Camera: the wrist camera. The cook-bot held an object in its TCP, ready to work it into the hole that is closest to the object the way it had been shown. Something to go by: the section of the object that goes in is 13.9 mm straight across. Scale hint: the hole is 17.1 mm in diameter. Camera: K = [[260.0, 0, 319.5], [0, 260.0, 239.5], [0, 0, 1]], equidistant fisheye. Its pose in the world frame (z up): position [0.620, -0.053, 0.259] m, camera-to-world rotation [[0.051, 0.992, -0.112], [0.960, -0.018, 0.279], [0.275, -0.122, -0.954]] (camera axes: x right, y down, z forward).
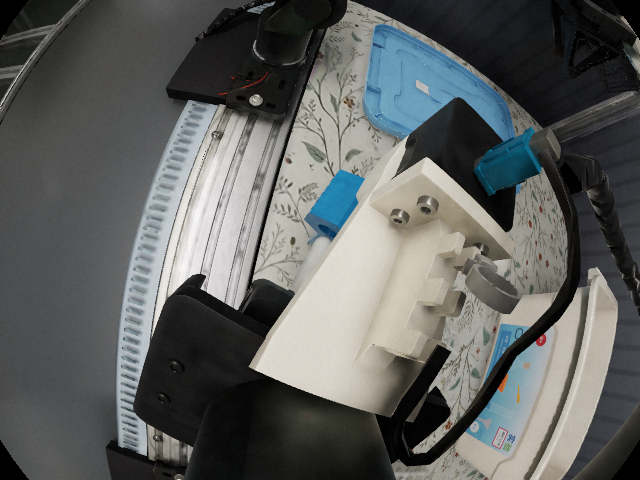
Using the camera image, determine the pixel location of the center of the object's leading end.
(326, 237)
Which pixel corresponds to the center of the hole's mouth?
(328, 231)
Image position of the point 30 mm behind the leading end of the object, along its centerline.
(308, 273)
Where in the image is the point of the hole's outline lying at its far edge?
(326, 234)
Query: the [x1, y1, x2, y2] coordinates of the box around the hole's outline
[318, 224, 338, 238]
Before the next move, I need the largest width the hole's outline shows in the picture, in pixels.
23 px
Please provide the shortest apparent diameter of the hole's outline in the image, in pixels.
7 px
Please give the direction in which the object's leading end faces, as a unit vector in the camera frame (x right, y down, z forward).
[0.43, -0.82, 0.36]
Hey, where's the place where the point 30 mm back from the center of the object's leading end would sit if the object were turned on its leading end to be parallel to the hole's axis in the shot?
(304, 272)
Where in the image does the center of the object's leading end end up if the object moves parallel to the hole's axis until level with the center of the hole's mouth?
(330, 232)
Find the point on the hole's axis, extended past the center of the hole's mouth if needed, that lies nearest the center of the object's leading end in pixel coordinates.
(324, 237)
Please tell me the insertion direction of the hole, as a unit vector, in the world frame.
[-0.80, 0.60, 0.00]
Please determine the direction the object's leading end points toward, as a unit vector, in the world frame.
[-0.84, 0.53, -0.13]
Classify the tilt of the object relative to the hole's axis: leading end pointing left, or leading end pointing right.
Left
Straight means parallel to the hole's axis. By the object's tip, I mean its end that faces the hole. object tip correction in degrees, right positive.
5
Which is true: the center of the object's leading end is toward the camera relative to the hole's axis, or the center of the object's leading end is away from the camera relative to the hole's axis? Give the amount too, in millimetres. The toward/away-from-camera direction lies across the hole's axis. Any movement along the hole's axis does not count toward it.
Unclear from this view: somewhere between 5 mm toward and 6 mm away. A closer look or another angle would help.
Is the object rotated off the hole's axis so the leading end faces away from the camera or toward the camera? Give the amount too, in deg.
Away, 6°
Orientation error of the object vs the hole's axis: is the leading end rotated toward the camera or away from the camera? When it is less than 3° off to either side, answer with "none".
Away
